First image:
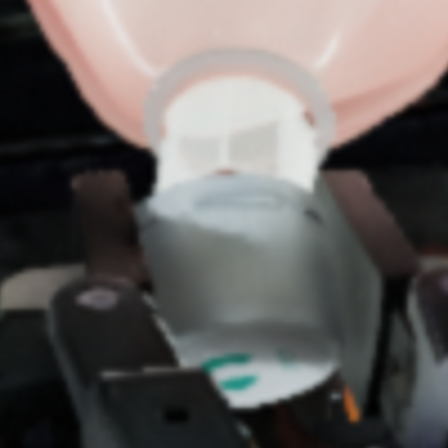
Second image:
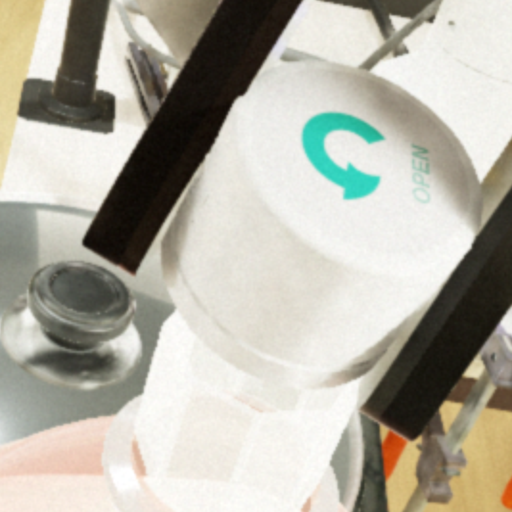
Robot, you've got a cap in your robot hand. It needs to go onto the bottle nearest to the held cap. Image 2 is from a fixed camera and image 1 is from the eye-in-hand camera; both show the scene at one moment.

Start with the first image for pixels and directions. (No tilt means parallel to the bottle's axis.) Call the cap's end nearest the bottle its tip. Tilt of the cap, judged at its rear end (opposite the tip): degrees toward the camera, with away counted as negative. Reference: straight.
-11°
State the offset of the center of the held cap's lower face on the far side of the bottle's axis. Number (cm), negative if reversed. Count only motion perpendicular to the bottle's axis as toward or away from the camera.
-0.5
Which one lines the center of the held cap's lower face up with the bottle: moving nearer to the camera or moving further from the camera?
further
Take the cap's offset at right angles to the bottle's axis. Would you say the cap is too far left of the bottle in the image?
Yes
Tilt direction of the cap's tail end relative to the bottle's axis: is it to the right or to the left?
right
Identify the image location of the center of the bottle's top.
(231, 222)
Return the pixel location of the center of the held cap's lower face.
(222, 229)
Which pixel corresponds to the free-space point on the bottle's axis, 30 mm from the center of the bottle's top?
(220, 380)
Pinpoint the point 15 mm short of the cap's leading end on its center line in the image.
(234, 319)
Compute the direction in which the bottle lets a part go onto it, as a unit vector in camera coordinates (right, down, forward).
[0.19, -0.65, 0.74]
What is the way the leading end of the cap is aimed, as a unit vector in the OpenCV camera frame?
[0.00, -0.78, 0.62]
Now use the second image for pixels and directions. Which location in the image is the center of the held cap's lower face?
(279, 279)
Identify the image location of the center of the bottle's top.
(265, 346)
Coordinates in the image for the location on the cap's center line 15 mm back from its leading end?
(330, 203)
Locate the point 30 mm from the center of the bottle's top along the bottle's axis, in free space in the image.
(341, 142)
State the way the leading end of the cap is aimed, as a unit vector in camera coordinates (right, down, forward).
[-0.28, 0.54, 0.79]
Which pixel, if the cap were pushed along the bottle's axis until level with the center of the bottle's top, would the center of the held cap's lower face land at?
(265, 318)
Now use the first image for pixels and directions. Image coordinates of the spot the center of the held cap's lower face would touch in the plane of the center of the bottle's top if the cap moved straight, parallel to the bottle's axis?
(225, 198)
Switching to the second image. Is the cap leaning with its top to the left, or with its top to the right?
Top to the right
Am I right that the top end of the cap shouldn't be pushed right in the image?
Yes
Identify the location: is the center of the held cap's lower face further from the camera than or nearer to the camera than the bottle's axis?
further
